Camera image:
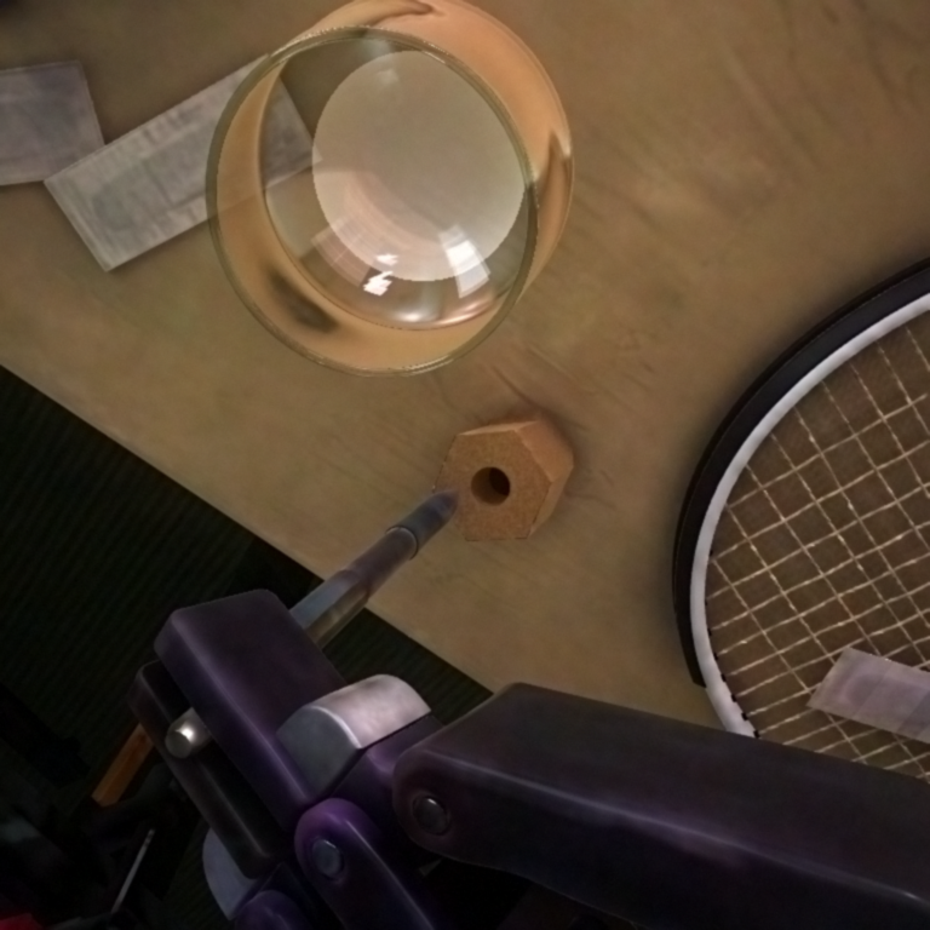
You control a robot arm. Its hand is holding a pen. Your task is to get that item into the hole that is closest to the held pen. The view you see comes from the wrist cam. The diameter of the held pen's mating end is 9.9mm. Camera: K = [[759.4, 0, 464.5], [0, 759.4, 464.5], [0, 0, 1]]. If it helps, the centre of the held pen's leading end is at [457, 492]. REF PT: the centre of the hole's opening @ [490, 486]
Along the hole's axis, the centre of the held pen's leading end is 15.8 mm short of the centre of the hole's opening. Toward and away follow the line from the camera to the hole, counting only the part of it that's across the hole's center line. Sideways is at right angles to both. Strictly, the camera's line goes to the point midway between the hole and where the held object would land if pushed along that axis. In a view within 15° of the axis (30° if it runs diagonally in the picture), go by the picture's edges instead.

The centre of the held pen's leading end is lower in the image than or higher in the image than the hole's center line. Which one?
higher

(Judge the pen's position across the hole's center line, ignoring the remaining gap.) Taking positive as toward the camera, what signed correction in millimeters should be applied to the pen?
+5.4 mm

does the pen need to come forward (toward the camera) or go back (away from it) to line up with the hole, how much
forward, 5.4 mm
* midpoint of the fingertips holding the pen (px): [193, 641]
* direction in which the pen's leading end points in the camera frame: [0.28, -0.23, 0.93]
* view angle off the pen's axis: 23 degrees
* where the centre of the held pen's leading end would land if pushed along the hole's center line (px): [471, 484]
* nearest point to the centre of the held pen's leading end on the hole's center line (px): [476, 494]
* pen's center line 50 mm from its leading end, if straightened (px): [396, 524]
